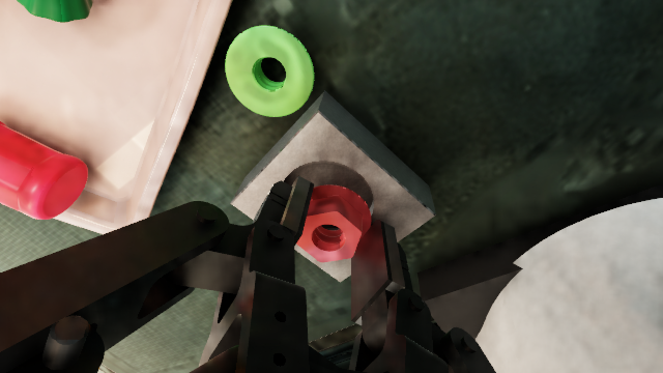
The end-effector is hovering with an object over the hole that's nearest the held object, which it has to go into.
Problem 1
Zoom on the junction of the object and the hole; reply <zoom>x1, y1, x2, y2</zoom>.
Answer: <zoom>230, 110, 420, 300</zoom>
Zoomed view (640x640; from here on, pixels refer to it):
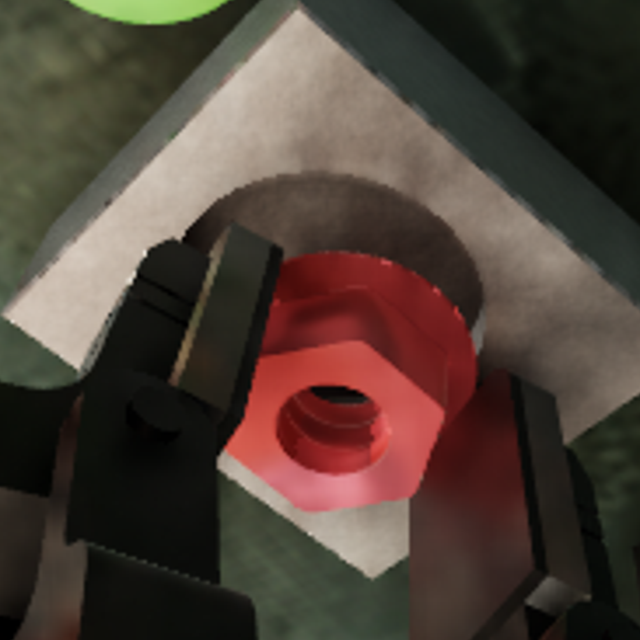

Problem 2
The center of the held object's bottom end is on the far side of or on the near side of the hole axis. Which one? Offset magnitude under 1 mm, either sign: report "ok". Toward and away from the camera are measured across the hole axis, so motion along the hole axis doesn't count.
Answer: far side

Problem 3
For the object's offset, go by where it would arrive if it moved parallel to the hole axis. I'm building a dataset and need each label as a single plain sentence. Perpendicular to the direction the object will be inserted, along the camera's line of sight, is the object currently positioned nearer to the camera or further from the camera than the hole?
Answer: It is positioned further from the camera.
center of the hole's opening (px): (324, 312)
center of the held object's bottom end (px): (342, 364)
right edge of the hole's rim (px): (482, 340)
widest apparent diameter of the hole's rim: 321 px
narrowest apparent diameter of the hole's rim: 261 px
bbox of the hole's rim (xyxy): [166, 171, 486, 435]
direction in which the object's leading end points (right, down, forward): [0.09, -0.51, 0.86]
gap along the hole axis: 1.0 mm
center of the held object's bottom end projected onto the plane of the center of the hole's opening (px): (343, 360)
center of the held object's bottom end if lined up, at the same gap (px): (323, 317)
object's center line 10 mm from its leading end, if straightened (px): (334, 416)
